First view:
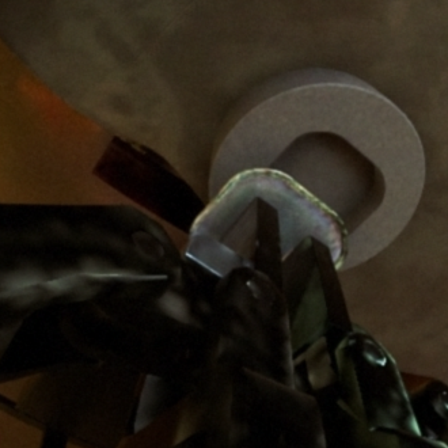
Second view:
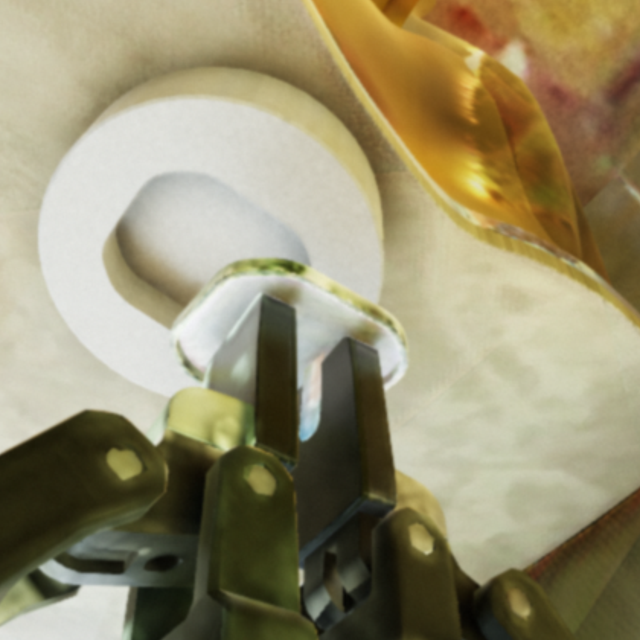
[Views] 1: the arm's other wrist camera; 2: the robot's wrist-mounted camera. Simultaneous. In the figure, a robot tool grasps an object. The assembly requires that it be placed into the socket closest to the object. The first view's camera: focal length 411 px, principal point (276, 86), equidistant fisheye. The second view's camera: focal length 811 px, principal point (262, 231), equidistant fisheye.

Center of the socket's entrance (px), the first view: (322, 192)
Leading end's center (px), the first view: (269, 242)
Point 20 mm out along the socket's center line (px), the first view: (335, 224)
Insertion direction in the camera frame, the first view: [-0.10, -0.26, 0.96]
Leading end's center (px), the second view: (289, 342)
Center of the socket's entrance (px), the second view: (205, 266)
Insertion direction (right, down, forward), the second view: [0.11, -0.44, 0.89]
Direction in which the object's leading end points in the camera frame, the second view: [0.10, -0.63, 0.77]
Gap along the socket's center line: 28.5 mm
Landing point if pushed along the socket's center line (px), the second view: (300, 268)
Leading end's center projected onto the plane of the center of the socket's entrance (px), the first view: (261, 192)

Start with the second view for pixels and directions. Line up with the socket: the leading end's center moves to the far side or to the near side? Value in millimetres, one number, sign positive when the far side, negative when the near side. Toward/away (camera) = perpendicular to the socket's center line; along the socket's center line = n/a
5.5

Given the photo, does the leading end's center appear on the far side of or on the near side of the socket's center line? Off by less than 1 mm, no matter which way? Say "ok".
Near side

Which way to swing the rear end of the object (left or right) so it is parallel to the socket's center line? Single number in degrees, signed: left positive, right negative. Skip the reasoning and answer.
3

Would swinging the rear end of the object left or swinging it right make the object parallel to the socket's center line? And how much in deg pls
Left, 3°

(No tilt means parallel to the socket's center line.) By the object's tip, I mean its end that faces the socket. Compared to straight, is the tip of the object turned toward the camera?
Yes

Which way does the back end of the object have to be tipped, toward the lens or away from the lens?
Toward the lens
